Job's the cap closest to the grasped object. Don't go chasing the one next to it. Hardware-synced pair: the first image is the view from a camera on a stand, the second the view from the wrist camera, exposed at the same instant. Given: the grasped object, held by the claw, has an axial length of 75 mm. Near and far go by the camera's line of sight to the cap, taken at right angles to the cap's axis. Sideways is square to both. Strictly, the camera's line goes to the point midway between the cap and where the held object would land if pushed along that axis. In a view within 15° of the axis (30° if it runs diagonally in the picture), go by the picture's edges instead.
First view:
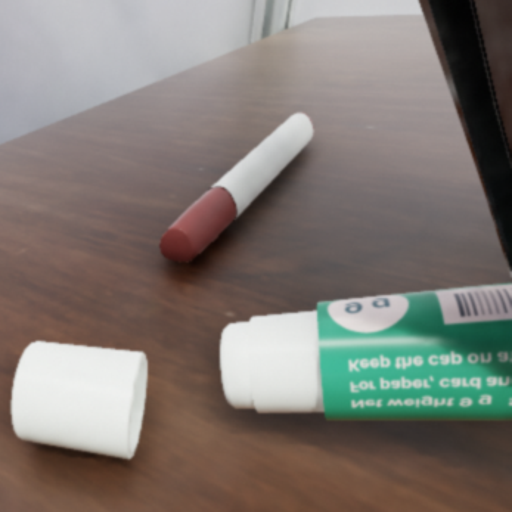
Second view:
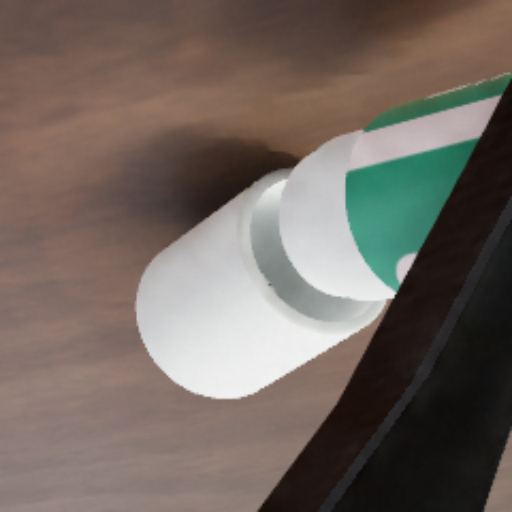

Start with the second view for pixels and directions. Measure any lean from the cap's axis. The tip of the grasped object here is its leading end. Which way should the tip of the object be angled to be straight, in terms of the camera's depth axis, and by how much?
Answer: Toward the camera, 9°
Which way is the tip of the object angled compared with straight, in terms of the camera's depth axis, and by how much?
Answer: Away from the camera, 9°
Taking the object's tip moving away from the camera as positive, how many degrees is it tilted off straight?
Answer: 9°
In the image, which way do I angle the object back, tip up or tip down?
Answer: Tip down
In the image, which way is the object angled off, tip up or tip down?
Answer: Tip up
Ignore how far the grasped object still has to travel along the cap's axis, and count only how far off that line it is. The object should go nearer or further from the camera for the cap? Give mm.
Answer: Further, 9.1 mm.
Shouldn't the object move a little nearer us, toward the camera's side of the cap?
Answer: No
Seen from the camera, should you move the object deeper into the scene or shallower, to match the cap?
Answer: Deeper
